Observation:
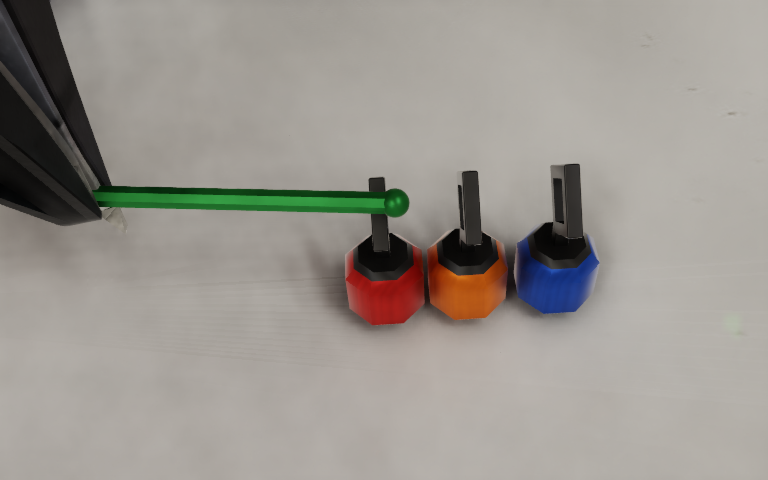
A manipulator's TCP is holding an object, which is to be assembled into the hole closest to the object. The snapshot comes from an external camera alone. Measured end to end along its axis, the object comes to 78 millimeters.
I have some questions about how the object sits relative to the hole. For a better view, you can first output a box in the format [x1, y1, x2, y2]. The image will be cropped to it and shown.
[230, 10, 540, 320]
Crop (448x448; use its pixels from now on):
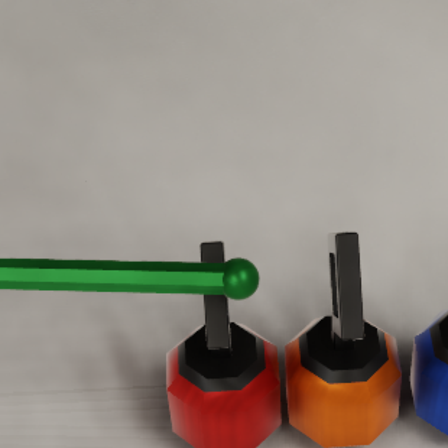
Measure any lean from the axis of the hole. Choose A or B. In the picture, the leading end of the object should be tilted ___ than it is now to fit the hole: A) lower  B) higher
B
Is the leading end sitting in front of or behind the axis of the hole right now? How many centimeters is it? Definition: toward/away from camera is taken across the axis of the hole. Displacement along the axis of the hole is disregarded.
Can't tell exactly from this view: probably between 1.1 cm in front and 0.0 cm. I'd look again from closer, or from another side.
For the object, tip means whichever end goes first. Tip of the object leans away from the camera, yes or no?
No
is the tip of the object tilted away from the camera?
no
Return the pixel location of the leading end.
[259, 279]
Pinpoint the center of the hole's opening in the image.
[334, 285]
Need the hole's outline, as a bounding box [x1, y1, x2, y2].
[329, 252, 338, 318]
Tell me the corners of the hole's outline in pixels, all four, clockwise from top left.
[329, 252], [335, 253], [338, 318], [333, 314]
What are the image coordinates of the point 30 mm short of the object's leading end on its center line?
[27, 274]
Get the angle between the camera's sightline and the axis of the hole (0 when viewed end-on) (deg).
85 degrees
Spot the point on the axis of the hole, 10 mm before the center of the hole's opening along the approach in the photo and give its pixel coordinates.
[259, 290]
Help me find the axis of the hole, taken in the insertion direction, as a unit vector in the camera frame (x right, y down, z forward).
[1.00, -0.07, -0.01]
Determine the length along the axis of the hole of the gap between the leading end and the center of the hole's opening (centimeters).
1.0 cm
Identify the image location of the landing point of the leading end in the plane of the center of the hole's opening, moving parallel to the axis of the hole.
[338, 274]
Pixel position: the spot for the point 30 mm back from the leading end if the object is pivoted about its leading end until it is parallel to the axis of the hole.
[23, 295]
